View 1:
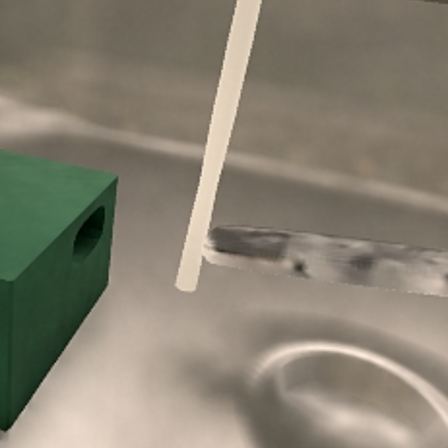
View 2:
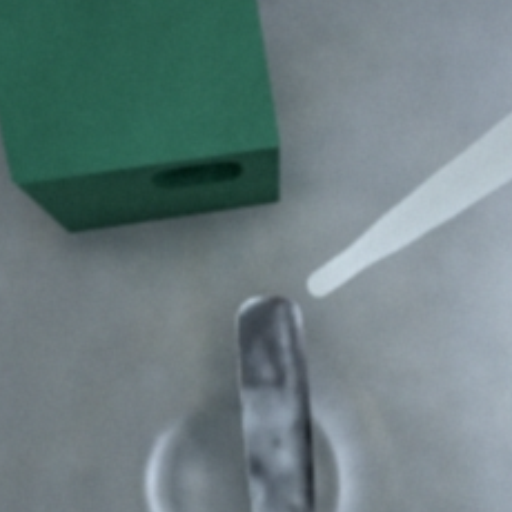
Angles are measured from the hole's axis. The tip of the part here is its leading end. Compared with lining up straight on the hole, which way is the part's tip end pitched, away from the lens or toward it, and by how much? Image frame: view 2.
Away from the lens, 9°
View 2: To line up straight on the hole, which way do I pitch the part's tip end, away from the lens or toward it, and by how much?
Toward the lens, 9°
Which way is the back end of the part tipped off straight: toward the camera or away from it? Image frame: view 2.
The back end is tipped toward the camera.
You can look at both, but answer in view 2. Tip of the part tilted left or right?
Right
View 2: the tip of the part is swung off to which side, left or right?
right
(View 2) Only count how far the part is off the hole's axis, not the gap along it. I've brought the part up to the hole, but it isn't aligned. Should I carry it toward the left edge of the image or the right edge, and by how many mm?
The left edge, 11.2 mm
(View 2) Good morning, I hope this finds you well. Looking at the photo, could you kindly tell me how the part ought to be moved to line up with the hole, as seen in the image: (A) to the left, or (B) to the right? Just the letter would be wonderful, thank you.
A
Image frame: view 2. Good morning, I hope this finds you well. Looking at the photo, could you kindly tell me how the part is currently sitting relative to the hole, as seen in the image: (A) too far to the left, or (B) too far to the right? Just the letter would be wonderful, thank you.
B
